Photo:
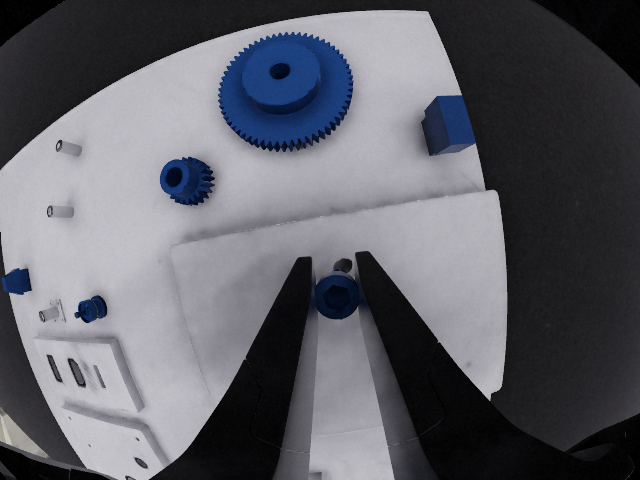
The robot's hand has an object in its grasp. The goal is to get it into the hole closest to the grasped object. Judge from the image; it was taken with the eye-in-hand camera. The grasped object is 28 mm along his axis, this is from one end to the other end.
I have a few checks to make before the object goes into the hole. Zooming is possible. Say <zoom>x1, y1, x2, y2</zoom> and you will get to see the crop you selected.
<zoom>290, 220, 390, 320</zoom>
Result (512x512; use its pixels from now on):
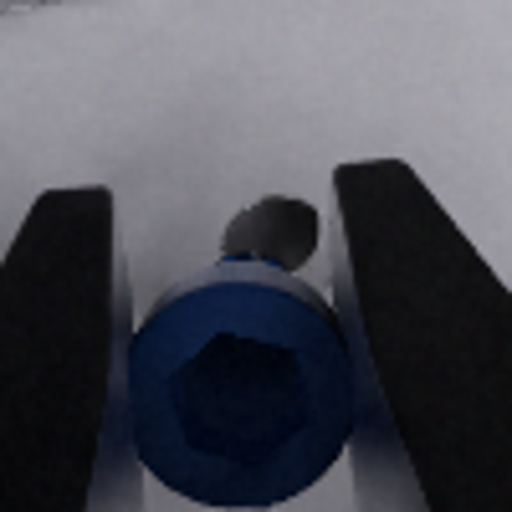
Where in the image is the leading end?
x=248, y=306
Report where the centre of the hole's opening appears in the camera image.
x=279, y=254
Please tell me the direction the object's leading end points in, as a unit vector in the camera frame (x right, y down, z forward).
[0.09, -0.03, 1.00]
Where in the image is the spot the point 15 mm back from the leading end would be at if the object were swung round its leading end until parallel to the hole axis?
x=258, y=355
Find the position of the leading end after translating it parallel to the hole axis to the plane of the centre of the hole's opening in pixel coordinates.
x=244, y=288
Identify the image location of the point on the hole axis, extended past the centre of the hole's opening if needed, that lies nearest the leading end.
x=285, y=270
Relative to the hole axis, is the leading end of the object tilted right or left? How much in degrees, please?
4° right
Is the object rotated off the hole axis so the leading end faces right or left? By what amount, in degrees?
4° right
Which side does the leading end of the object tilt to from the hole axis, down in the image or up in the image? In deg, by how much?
1° down
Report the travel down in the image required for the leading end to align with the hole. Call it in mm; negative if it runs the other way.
-2.7
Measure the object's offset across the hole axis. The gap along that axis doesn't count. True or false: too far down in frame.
True
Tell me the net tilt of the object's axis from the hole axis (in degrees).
4
